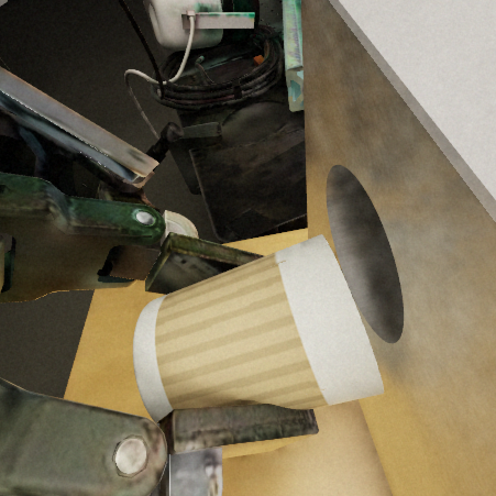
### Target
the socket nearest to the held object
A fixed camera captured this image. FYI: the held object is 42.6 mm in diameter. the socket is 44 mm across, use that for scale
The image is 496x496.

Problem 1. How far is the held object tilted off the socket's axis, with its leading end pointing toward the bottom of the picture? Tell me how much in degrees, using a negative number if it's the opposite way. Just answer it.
-3
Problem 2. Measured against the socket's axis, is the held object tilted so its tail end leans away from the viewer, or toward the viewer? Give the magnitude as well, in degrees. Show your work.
If it were straight, the held object would be seen about 79° from end-on
It's seen about 86° from end-on
Its tail end leans 86 - 79 = 7° away from the viewer, so its leading end points toward the viewer
=> Away, 7 degrees
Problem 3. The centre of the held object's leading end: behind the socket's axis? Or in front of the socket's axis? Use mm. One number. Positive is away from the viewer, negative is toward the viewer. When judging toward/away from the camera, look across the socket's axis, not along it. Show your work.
Leading end at (348, 308), socket at (356, 253)
Gap along the axis ≈ 4.3 mm
Pushed straight in, it lands at (364, 304)
Its miss has a component of 9.3 px away from the viewer
Scale that way ≈ 1.0 px/mm
Offset = 9.3 / 1.0 = 9.3 mm
=> 9.3
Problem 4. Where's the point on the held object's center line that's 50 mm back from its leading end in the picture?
(183, 359)
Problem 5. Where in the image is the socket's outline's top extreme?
(328, 173)
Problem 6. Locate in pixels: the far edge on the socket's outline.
(340, 263)
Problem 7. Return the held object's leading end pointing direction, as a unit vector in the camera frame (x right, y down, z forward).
[0.93, -0.34, -0.17]
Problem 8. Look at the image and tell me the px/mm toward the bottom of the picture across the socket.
4.1
